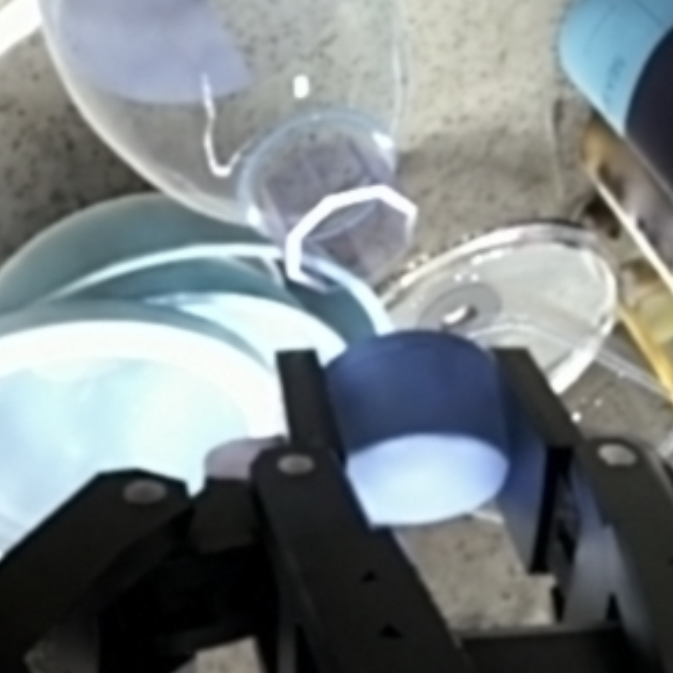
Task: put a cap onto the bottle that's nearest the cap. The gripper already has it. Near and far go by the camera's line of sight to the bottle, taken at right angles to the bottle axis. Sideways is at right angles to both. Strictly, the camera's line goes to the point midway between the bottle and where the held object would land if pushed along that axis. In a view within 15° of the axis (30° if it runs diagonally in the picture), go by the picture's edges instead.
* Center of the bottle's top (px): x=352, y=242
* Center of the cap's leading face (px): x=404, y=384
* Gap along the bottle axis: 25.8 mm
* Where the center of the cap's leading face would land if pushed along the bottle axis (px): x=349, y=274
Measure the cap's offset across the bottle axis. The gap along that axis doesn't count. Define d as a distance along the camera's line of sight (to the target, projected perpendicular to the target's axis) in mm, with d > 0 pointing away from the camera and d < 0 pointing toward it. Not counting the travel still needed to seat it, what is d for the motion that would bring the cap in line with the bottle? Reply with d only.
-7.5
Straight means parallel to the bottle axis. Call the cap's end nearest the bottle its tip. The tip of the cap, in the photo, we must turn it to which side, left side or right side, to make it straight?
left
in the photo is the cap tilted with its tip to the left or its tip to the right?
right
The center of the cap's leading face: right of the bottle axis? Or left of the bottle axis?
Left
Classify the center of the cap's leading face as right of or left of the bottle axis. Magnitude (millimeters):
Left, 3.2 mm
